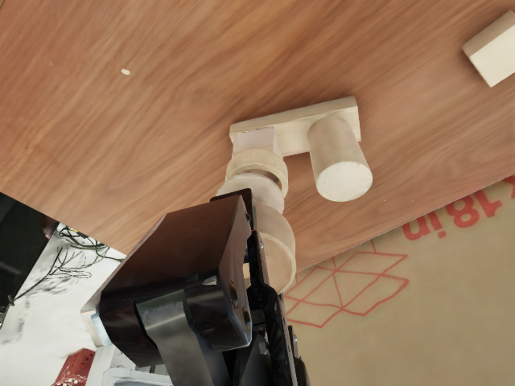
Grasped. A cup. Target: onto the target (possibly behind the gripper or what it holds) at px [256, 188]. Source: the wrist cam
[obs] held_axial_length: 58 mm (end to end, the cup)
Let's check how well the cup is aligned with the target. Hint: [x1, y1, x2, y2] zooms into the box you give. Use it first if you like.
[160, 110, 360, 310]
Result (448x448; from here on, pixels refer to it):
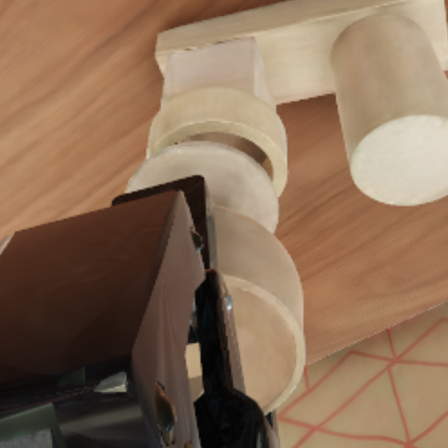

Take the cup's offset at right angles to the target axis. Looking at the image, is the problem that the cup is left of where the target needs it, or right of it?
It's left of it.

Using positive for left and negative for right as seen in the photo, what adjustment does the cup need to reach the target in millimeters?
-3.8 mm

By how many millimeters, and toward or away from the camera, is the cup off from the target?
1.8 mm toward the camera.

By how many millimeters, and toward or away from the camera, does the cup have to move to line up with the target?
1.8 mm away from the camera.

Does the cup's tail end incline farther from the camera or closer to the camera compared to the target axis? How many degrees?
closer, 13°

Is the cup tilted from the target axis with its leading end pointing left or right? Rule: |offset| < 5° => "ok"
ok
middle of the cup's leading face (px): [200, 205]
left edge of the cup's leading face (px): [124, 202]
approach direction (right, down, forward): [0.03, -0.71, 0.70]
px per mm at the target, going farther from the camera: 2.5
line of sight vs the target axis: 45°
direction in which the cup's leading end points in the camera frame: [0.00, -0.54, 0.84]
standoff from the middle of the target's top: 13.8 mm
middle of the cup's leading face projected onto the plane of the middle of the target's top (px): [203, 170]
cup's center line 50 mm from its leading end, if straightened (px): [191, 366]
